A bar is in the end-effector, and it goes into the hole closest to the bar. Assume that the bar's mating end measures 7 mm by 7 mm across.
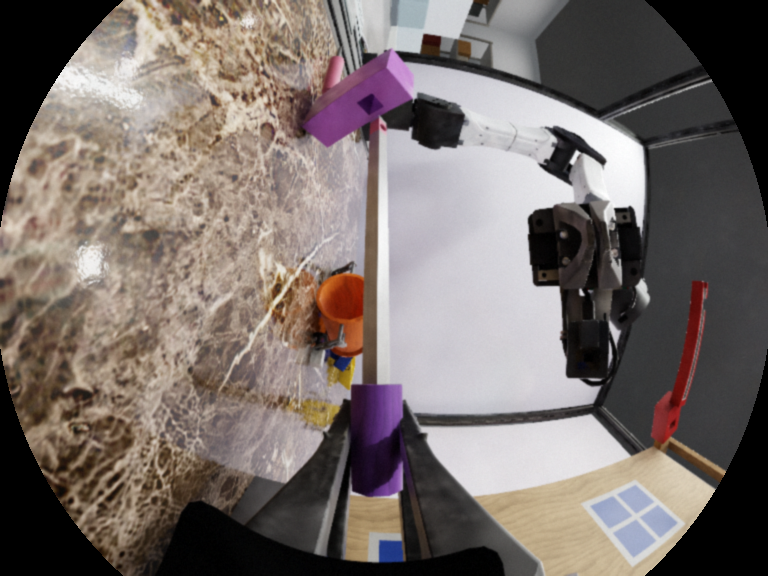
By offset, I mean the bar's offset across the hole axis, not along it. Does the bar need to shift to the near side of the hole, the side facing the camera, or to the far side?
near

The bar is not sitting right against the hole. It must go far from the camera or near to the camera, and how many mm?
Near to the camera, by 7.1 mm.

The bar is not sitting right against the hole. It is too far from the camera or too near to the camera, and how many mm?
Too far from the camera, by 7.1 mm.

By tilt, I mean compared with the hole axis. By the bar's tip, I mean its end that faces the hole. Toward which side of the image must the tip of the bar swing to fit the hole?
Right

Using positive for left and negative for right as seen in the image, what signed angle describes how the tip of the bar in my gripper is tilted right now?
5°

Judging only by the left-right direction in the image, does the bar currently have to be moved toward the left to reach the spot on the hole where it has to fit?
Yes

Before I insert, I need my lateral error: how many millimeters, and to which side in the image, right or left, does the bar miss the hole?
6.6 mm, right

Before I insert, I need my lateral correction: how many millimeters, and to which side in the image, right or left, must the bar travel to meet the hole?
6.6 mm, left
